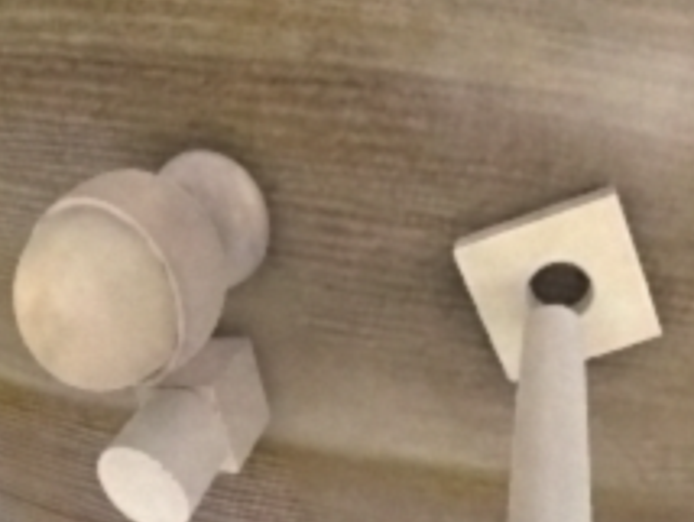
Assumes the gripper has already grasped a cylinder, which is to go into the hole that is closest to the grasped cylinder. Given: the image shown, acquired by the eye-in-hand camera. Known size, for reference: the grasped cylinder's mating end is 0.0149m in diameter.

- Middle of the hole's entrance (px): [560, 292]
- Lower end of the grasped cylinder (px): [552, 329]
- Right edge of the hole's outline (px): [592, 291]
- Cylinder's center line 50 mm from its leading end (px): [553, 487]
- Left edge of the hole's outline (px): [527, 293]
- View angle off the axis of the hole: 24 deg
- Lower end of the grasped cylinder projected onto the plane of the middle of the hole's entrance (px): [552, 299]
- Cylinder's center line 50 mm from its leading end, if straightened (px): [555, 455]
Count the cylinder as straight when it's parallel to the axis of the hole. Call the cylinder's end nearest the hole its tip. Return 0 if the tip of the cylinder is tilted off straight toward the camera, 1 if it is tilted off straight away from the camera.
0
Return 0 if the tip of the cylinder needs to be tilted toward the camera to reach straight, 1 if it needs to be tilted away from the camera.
1
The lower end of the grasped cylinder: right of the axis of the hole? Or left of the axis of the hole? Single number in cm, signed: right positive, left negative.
-0.2
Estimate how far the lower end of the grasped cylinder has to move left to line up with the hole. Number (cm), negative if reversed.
-0.2
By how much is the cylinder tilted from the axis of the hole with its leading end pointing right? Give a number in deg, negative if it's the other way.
1
